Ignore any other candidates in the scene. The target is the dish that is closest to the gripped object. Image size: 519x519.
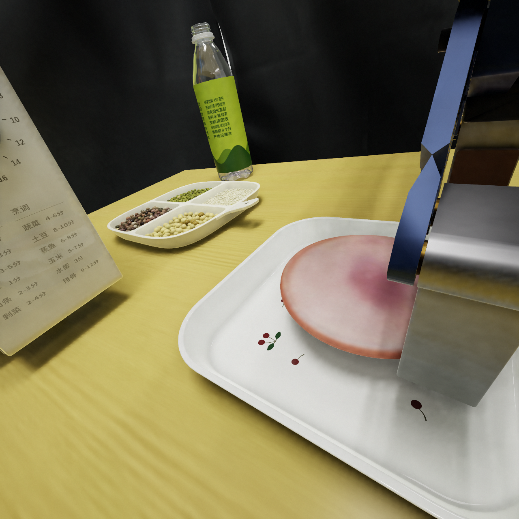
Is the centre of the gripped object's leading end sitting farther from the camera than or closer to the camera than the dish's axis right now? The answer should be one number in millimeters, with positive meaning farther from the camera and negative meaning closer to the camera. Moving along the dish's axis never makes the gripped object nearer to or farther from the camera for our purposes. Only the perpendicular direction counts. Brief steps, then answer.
Bottom at (367, 283), dish at (356, 286)
Gap along the axis ≈ 3.4 mm
Pushed straight in, it lands at (367, 289)
Its miss has a component of 2.7 px closer to the camera
Scale that way ≈ 1.26 px/mm
Offset = 2.7 / 1.26 = 2.1 mm
=> -2.1

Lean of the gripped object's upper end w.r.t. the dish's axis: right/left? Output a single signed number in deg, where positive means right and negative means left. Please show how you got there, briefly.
Bottom at (367, 283)
10 mm back along its center line: (370, 267)
If it were straight, that would be at (368, 267)
The difference has a component of 1.8 px right
At about 2.29 px/mm, that's 1.8 / 2.29 = 0.8 mm
Its upper end leans asin(0.8 / 10) = 5° that way, so its bottom points left
=> +5

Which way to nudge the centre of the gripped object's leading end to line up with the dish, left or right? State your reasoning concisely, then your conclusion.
Bottom at (367, 283), dish at (356, 286)
Gap along the axis ≈ 3.4 mm
Pushed straight in, it lands at (367, 289)
Its miss has a component of 11.9 px right
Scale that way ≈ 2.12 px/mm
Offset = 11.9 / 2.12 = 5.6 mm
=> Left
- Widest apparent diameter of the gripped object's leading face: 198 px
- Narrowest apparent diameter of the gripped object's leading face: 118 px
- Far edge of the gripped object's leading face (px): (366, 239)
